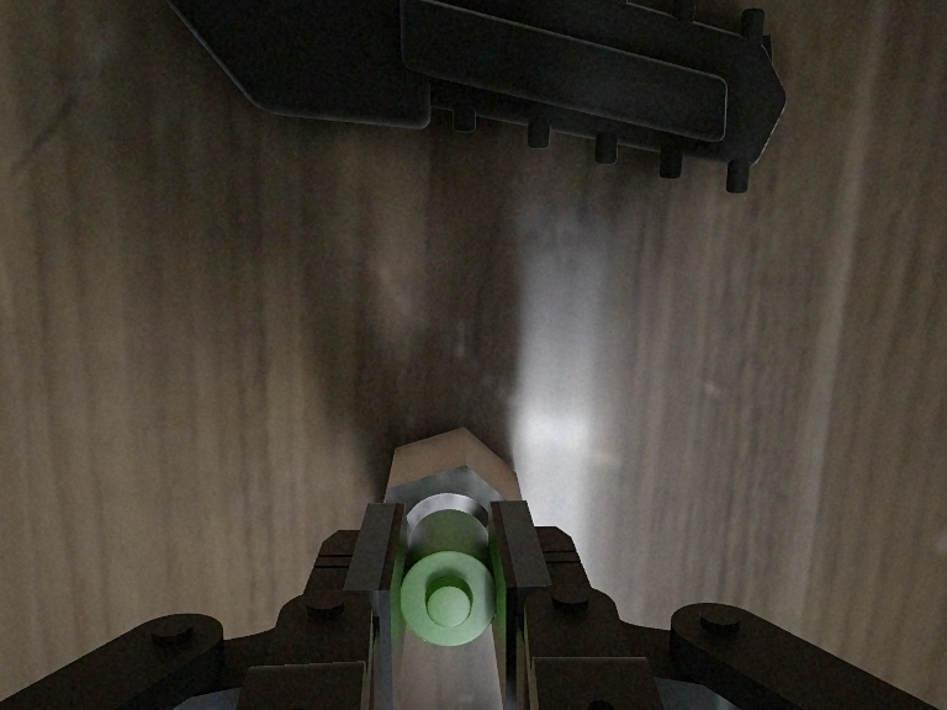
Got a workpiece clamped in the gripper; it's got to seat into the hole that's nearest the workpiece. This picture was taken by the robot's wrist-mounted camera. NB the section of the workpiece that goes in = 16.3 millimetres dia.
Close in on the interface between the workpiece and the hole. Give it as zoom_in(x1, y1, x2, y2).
zoom_in(310, 470, 550, 710)
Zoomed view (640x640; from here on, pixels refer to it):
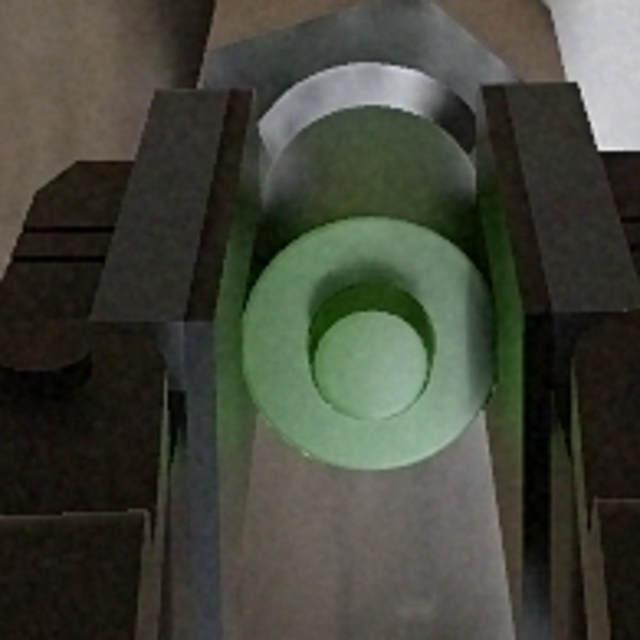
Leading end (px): (371, 213)
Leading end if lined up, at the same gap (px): (369, 207)
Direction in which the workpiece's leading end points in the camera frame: [-0.03, -0.10, 0.99]
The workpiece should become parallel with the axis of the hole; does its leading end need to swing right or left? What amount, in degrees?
0°
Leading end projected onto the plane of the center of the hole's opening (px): (371, 190)
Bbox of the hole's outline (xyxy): [241, 63, 498, 303]
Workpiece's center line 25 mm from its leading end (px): (370, 347)
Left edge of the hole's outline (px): (240, 185)
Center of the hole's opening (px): (369, 184)
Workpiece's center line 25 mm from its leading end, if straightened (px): (371, 387)
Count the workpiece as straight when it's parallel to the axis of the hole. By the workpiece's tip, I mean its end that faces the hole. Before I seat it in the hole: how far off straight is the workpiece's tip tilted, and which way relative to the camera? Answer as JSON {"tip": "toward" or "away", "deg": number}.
{"tip": "away", "deg": 6}
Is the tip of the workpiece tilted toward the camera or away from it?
away
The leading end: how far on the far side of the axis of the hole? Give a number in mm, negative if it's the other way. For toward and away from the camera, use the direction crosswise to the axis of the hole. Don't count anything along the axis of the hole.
0.4
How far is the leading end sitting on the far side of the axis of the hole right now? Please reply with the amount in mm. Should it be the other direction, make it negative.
0.4
